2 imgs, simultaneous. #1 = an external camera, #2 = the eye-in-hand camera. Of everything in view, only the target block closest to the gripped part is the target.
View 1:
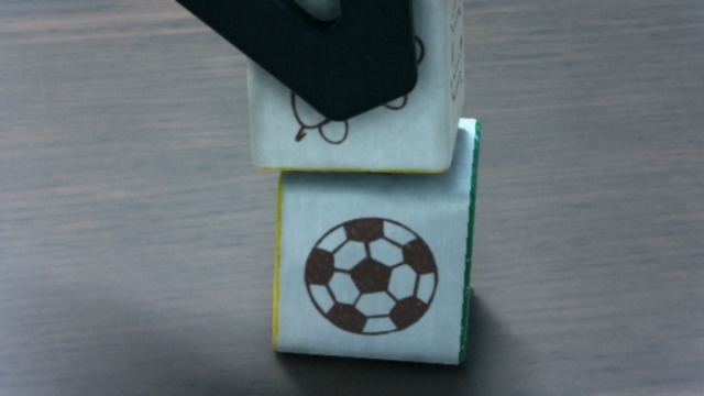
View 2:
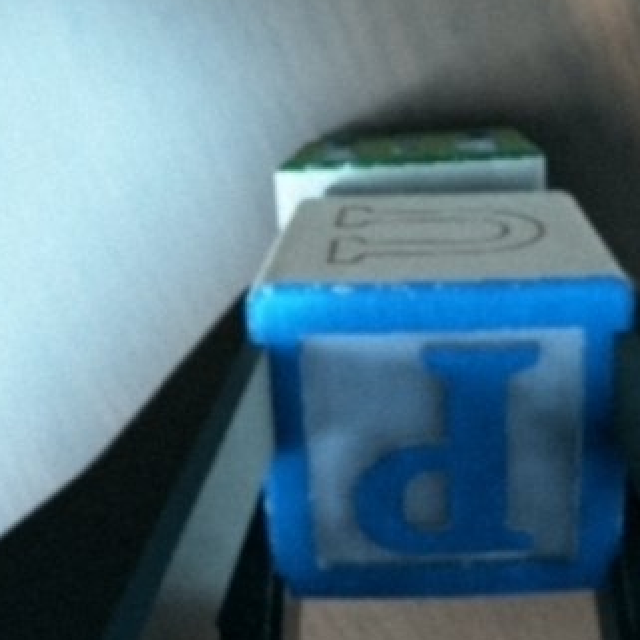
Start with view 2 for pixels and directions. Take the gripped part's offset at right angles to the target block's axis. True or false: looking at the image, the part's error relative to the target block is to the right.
True
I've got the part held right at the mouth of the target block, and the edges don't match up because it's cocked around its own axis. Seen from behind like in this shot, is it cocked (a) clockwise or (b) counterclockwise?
a
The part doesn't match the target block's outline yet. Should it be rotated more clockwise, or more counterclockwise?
It should be rotated more counterclockwise.
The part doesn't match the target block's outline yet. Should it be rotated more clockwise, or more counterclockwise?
It should be rotated more counterclockwise.
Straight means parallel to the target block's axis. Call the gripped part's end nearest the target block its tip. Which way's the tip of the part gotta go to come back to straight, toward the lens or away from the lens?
Away
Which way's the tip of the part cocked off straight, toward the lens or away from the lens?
Toward
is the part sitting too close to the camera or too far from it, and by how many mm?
too far from the camera, 3.4 mm
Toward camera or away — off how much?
3.4 mm away from the camera.
